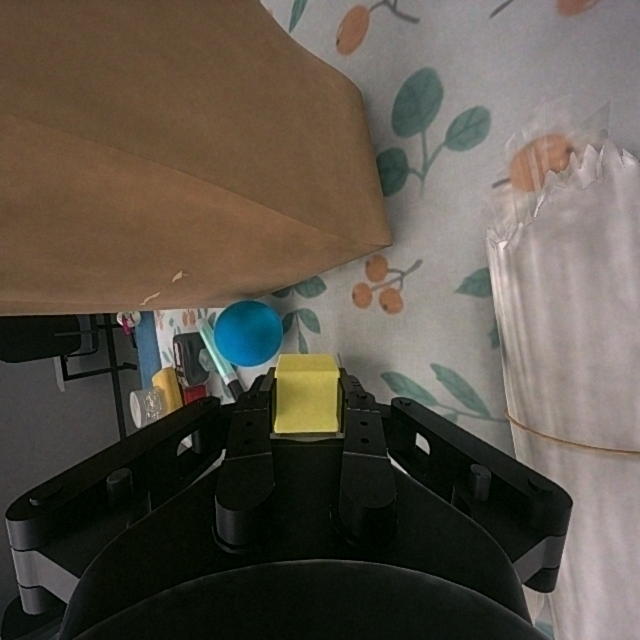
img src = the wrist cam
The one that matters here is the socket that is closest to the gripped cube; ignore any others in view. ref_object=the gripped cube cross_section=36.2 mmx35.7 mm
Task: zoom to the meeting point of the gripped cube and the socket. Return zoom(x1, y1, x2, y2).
zoom(220, 350, 400, 530)
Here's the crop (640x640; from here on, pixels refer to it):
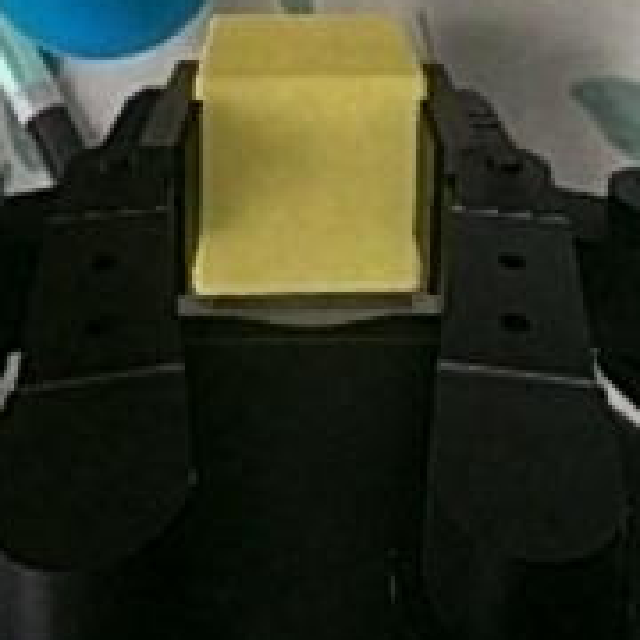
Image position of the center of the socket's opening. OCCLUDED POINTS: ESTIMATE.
(308, 251)
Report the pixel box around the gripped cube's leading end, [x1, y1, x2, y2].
[192, 187, 421, 299]
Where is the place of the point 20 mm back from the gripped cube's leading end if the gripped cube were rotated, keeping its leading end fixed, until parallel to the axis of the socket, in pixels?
(308, 130)
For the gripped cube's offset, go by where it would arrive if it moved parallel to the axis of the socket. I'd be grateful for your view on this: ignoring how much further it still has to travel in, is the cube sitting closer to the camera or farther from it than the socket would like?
closer
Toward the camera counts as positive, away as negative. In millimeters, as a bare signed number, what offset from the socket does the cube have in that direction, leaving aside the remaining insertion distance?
17
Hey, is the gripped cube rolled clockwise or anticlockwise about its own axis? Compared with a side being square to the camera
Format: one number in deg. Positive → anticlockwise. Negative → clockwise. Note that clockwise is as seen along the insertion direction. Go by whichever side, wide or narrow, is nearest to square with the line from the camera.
1.9
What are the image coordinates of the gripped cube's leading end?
(305, 236)
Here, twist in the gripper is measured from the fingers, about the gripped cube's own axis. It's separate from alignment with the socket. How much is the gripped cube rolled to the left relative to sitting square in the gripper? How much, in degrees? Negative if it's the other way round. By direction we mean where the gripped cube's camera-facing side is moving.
-1.8
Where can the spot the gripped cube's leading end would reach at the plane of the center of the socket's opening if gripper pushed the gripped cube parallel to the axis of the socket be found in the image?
(304, 303)
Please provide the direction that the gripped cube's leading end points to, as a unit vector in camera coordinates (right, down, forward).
[-0.02, 0.99, 0.14]
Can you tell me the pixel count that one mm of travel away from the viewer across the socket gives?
2.8
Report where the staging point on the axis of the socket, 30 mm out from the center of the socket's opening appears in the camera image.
(311, 108)
